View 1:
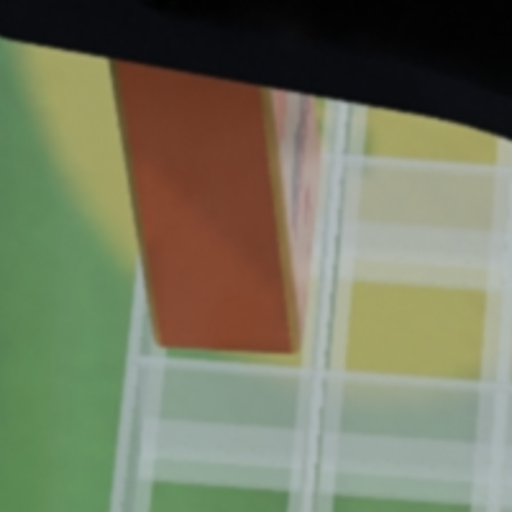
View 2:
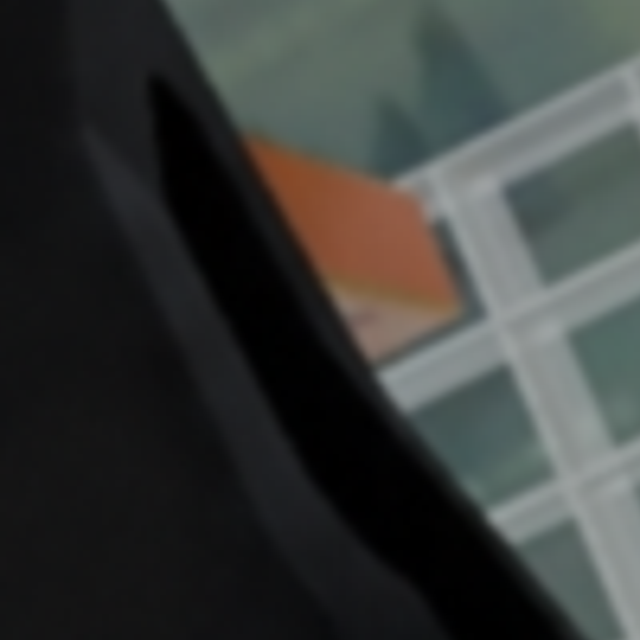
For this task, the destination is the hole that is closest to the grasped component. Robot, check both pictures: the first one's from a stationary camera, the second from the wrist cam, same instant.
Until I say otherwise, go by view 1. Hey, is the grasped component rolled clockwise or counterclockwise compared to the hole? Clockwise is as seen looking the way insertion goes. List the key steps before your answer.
Across its leading end, its midline runs from (164,248) to (312,256)
Matched to the hole, that would run from (164,250) to (312,254)
So it's rolled about 2° clockwise
Final answer: Clockwise
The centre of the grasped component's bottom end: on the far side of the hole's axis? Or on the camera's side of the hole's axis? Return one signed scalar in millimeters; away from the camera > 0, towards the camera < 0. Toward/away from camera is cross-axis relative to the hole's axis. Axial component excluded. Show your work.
View 1: leading end at (238,252), hole at (237,256)
View 2: leading end at (355,296), hole at (365,293)
Let g be the gap along the axis, d the offset away from view 1's camera, and s the offset to the right in view 1
s ≈ 0.1 mm
In view 1 it looks 0.3 mm out along the axis: 0.53 g + 0.84 d = 0.3
In view 2 it looks 0.8 mm out along the axis: 0.29 g - 0.74 d - 0.61 s = 0.8
Solving: g = 1.5 mm, d = -0.6 mm
Final answer: -0.6
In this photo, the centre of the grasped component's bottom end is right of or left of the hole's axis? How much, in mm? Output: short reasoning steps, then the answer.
Leading end at (238,252), hole at (237,256)
Gap along the axis ≈ 1.5 mm
Pushed straight in, it lands at (238,262)
Its miss has a component of 0.9 px right
Scale that way ≈ 13.2 px/mm
Offset = 0.9 / 13.2 = 0.1 mm
Final answer: 0.1 mm right
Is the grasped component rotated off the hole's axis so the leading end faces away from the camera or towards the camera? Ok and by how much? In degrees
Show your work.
If it were straight, the grasped component would be seen about 32° from end-on
It's seen about 29° from end-on
Its rear end leans 32 - 29 = 3° towards the camera, so its leading end points away from the camera
Final answer: 3° away
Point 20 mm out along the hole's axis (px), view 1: (240,110)
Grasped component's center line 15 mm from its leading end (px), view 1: (225,155)
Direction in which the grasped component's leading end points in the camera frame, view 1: [0.06, 0.49, 0.87]
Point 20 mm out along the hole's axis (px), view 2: (294,278)
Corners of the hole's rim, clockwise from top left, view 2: (247,270), (425,176), (488,316), (304,413)
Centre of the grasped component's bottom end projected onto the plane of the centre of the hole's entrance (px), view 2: (360,297)
